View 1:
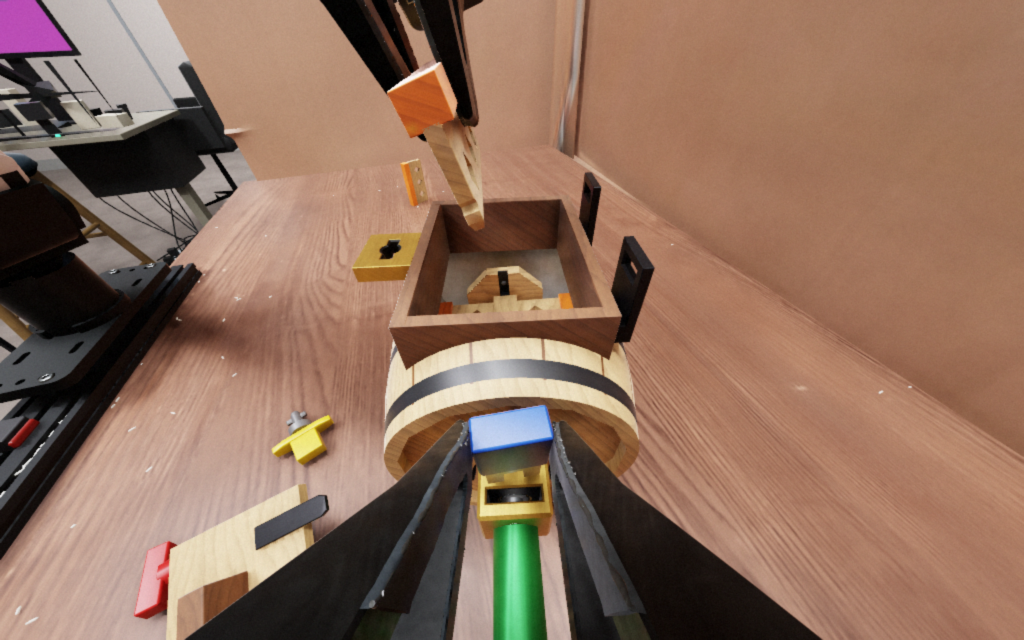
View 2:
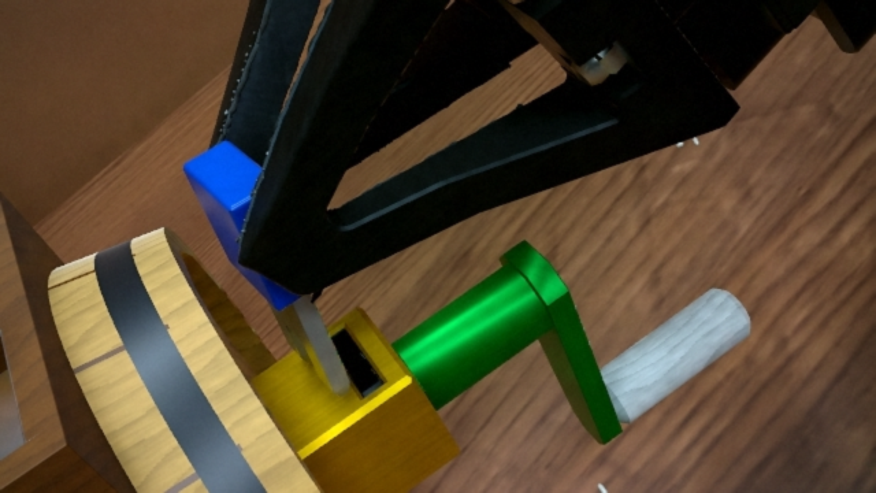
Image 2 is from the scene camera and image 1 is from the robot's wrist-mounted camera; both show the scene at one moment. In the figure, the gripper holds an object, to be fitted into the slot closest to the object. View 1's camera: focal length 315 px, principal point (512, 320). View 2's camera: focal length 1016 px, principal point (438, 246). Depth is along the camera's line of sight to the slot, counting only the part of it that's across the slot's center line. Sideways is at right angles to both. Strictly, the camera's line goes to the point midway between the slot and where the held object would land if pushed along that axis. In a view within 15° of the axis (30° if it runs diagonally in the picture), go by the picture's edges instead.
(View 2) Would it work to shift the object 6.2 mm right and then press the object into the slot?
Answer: Not yet. Swing the object's upper end 7.5° left, pivoting on its leading end. Twist it 7.1° clockwise, as seen from its upper end. Then make that move, and push it straight in.

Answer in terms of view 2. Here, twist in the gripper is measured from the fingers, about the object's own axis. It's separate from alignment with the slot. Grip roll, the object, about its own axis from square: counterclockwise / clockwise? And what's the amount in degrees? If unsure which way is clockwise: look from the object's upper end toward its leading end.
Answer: counterclockwise, 10.2°

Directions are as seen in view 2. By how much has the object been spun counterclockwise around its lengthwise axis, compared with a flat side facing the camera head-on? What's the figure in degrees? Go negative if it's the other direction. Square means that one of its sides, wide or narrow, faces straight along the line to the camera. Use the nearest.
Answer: 11.9
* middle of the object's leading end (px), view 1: (513, 475)
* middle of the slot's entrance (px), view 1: (514, 494)
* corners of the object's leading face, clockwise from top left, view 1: (488, 475), (536, 466), (538, 474), (489, 484)
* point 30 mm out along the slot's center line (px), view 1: (512, 460)
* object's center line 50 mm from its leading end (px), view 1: (510, 428)
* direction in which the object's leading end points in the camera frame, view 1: [0.02, 0.63, 0.77]
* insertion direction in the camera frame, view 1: [0.03, 0.73, 0.68]
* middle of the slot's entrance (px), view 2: (352, 359)
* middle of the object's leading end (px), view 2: (323, 372)
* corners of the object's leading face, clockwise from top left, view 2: (296, 353), (308, 345), (352, 392), (339, 400)
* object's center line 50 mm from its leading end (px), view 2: (229, 175)
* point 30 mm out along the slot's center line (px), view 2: (284, 259)
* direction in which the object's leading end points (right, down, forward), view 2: [0.25, 0.75, 0.61]
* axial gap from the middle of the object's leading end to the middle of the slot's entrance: 1.5 mm
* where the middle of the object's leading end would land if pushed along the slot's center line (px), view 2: (326, 376)
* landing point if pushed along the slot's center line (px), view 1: (513, 476)
